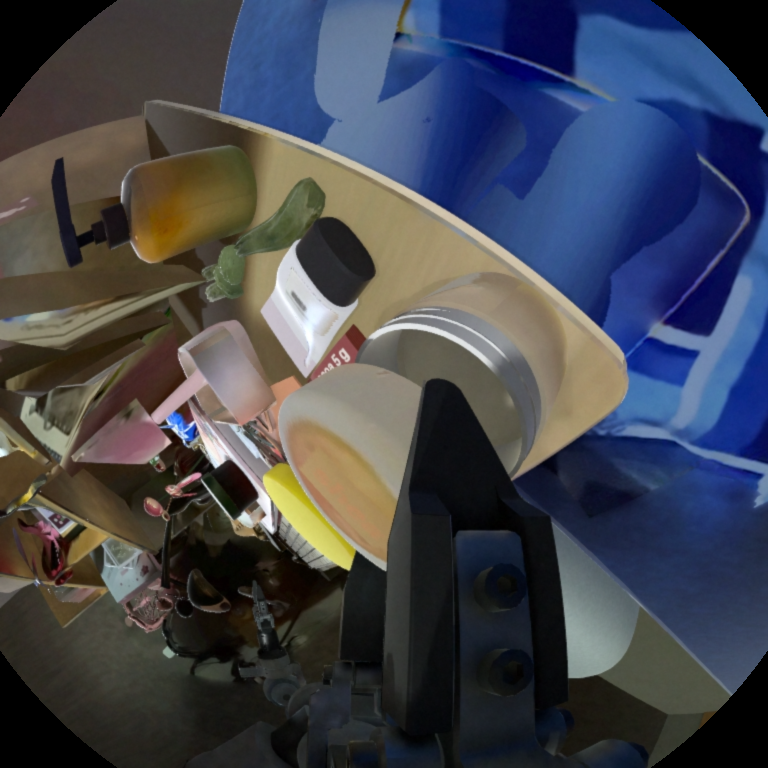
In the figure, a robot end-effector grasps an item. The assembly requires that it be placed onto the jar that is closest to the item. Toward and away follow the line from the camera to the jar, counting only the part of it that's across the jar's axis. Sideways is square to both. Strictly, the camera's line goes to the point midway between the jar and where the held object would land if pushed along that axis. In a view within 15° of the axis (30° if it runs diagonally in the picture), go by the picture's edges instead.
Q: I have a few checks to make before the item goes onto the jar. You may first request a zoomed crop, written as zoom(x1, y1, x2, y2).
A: zoom(310, 260, 680, 630)
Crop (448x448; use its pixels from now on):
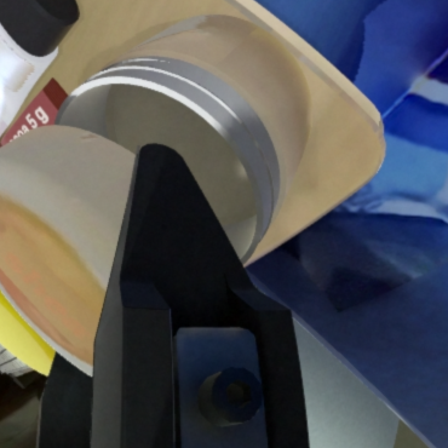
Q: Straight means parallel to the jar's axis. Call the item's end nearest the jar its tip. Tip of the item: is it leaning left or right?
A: Right.
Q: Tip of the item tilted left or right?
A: Right
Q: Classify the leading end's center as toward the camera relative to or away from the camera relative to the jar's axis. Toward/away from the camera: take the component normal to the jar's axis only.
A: away
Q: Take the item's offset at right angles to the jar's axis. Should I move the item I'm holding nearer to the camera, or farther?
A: I should move it nearer.
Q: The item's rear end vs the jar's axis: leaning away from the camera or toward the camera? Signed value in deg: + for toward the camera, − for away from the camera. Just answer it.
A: 1
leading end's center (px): x=103, y=257
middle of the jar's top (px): x=144, y=192
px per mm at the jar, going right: 4.0
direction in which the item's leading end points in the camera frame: [0.65, -0.46, 0.61]
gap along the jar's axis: 18 mm
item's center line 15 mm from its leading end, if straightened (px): x=63, y=300
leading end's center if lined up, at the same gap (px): x=102, y=237
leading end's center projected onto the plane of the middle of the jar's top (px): x=143, y=213
